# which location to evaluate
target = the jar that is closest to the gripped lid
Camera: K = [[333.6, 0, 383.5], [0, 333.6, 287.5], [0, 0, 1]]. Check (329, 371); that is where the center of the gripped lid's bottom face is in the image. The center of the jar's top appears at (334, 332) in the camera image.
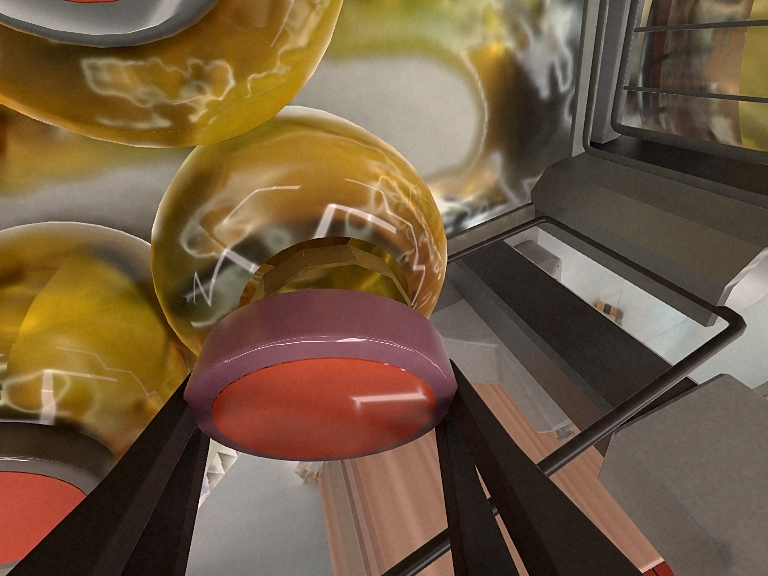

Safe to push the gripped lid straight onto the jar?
No. Swing the gripped lid's rear end 14 degrees right and 8 degrees towards the camera, pivoting on its leading end. Move the gripped lid 5.2 mm right and 6.5 mm away from the camera. Then push it straight on.
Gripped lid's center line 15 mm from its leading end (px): (329, 418)
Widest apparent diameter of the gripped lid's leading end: 244 px
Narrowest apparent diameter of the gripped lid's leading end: 133 px
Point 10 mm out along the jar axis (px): (340, 351)
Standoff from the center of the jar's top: 22.7 mm
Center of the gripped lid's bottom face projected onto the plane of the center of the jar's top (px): (317, 324)
